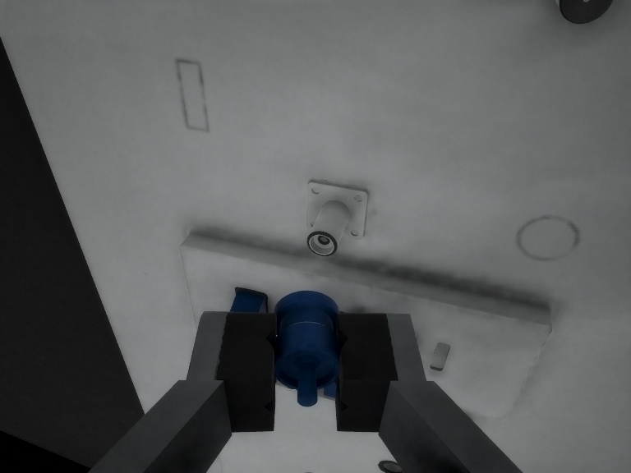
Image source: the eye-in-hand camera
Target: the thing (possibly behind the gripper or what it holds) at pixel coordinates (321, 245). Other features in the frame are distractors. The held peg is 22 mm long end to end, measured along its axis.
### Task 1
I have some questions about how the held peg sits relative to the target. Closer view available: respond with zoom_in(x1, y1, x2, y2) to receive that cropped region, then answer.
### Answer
zoom_in(170, 190, 450, 470)
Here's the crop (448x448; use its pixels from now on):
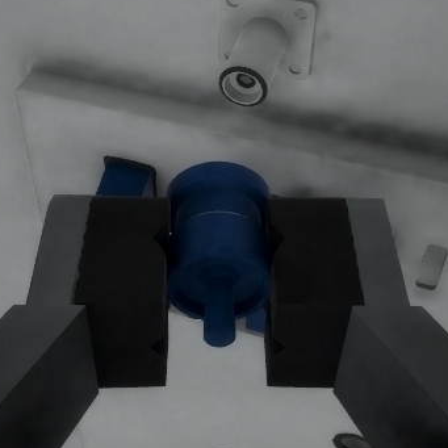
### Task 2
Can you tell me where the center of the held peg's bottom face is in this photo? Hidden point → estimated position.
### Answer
(218, 199)
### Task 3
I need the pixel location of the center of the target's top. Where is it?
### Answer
(242, 88)
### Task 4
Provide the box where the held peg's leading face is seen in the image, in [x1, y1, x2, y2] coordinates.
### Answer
[164, 158, 271, 236]
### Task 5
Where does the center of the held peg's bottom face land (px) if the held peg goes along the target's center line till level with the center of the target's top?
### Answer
(264, 81)
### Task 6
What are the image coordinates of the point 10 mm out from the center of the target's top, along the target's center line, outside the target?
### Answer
(225, 128)
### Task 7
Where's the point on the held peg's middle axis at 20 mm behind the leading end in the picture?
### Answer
(218, 321)
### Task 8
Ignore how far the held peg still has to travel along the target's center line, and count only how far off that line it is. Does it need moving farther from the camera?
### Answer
Yes.
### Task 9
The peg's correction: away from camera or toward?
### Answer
Away from the camera.
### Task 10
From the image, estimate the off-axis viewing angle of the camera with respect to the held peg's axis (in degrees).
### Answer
44 degrees
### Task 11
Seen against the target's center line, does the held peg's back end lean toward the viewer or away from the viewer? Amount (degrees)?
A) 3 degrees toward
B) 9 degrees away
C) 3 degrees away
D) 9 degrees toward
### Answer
D
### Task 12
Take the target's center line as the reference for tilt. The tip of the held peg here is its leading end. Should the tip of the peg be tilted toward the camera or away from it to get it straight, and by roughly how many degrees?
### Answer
Toward the camera, 9°
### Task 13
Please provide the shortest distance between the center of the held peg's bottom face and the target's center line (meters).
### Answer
0.0044 m
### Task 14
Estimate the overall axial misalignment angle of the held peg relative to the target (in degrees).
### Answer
18 degrees
